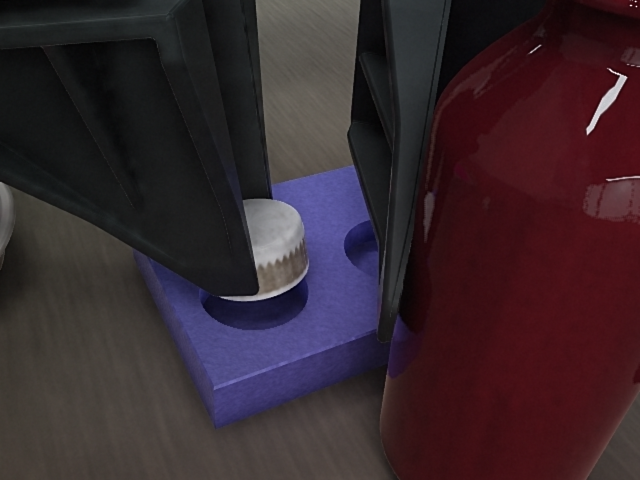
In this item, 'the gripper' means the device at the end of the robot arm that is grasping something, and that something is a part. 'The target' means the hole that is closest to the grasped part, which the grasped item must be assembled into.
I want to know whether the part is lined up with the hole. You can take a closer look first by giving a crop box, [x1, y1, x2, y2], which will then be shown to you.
[120, 190, 340, 410]
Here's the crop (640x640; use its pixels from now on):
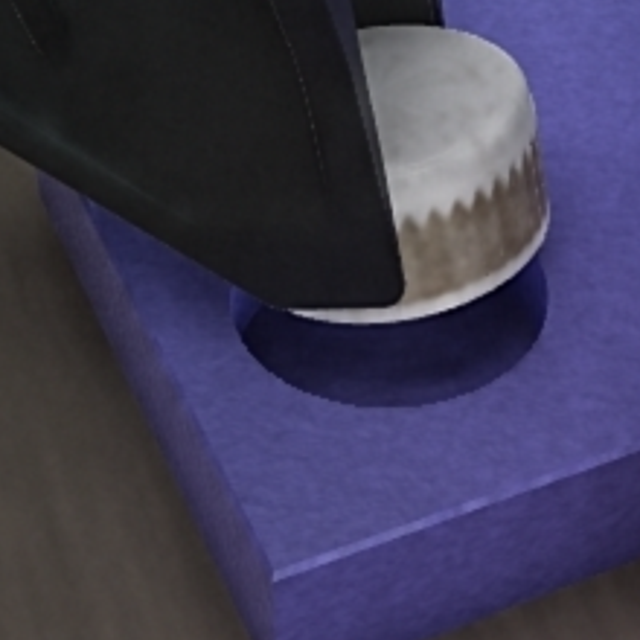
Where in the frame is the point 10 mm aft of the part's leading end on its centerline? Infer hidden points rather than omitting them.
x=379, y=142
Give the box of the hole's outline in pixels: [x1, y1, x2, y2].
[230, 190, 548, 407]
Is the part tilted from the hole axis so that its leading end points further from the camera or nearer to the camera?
nearer
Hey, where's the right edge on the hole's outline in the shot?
x=548, y=291
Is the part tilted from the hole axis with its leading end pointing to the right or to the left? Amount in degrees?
right, 8°
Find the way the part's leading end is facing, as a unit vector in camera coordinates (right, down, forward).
[0.09, 0.84, 0.53]
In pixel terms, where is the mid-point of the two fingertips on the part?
x=362, y=207
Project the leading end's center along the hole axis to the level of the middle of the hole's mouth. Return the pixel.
x=394, y=274
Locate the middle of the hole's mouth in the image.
x=390, y=292
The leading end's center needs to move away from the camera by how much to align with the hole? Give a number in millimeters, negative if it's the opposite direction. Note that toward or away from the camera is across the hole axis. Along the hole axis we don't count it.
-2.5
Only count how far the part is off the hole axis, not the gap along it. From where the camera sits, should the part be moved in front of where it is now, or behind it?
in front
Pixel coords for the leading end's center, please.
x=394, y=230
